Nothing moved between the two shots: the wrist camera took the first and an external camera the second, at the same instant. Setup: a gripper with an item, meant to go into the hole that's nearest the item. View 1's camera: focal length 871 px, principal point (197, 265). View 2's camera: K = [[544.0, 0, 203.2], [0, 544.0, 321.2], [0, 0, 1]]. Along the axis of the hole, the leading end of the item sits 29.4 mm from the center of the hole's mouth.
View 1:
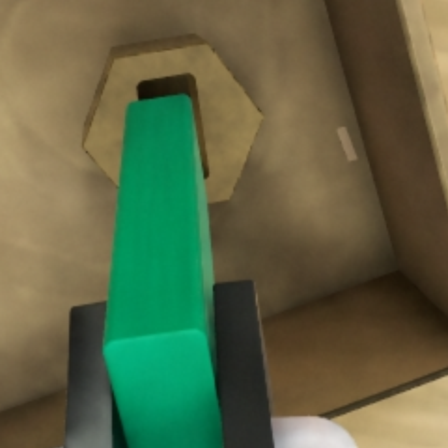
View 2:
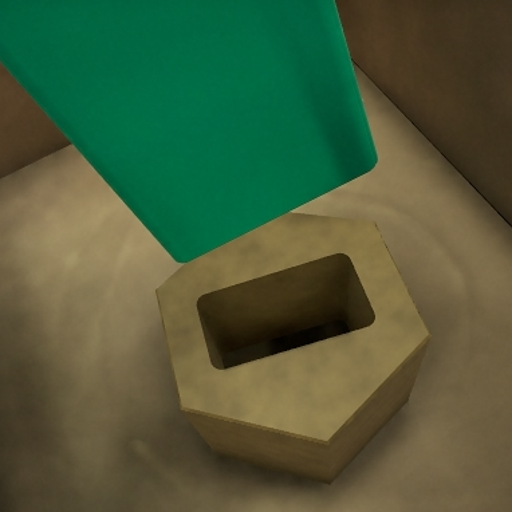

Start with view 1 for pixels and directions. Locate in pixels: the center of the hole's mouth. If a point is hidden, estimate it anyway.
(173, 131)

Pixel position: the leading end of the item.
(167, 153)

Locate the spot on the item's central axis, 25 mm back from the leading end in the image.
(167, 204)

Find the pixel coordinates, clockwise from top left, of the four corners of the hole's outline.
(135, 81), (194, 72), (210, 179), (153, 188)

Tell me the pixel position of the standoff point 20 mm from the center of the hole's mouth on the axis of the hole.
(180, 145)

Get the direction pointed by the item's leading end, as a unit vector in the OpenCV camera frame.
[-0.03, -0.54, 0.84]

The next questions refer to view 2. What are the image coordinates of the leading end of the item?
(259, 182)

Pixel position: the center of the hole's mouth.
(281, 309)

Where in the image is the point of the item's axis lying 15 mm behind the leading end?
(211, 95)

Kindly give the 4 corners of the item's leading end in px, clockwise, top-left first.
(159, 195), (340, 96), (383, 166), (176, 269)

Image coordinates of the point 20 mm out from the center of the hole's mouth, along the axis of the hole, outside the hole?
(270, 245)

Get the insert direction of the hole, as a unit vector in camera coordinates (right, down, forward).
[0.21, 0.45, 0.87]

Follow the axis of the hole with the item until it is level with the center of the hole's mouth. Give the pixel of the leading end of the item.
(278, 291)

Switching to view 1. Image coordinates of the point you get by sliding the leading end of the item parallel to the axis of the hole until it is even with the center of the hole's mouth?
(159, 131)

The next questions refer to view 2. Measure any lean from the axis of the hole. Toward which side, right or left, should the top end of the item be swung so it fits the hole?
right

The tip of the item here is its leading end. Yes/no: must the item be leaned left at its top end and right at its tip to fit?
no

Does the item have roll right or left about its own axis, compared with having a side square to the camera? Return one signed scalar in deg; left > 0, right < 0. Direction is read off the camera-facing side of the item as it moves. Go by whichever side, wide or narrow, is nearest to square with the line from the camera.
5

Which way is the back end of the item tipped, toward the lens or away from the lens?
Away from the lens

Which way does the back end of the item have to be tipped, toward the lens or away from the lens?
Toward the lens

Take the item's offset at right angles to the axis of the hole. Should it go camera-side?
Yes.

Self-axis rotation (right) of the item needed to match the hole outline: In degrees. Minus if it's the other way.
-1

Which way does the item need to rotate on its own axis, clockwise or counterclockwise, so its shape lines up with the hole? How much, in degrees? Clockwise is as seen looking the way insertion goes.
1° clockwise

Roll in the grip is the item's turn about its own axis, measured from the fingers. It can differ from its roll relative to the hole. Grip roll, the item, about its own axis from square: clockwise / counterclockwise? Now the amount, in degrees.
0°

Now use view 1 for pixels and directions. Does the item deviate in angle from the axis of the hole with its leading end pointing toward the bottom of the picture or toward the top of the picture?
Up

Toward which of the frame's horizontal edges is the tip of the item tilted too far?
Toward the top edge
